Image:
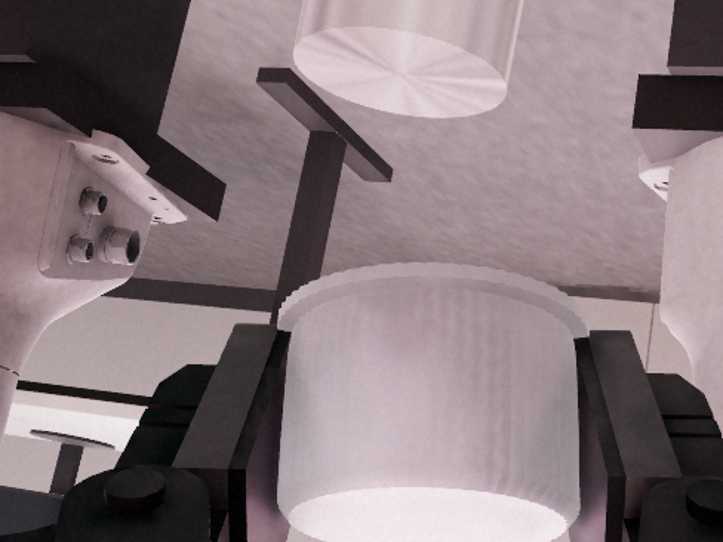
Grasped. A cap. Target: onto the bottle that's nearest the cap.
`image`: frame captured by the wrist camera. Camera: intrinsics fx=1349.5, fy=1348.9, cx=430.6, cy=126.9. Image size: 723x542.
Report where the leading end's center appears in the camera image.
[433, 325]
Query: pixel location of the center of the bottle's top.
[399, 76]
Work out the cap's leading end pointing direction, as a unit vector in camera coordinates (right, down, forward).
[0.03, -0.87, 0.50]
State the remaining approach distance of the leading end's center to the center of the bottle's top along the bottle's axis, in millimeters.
29 mm
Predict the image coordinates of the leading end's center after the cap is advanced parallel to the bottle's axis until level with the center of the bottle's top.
[474, 87]
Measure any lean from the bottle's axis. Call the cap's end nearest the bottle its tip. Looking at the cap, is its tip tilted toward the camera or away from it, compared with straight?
away
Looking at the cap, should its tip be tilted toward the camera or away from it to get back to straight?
toward
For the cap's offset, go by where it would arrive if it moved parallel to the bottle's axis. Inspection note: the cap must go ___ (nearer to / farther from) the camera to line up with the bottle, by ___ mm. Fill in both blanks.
Farther from, 1 mm
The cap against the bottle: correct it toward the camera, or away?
away
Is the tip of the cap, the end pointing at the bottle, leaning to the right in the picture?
No
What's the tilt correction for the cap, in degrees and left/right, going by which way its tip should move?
7.3° right
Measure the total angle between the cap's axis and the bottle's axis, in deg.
12.8°
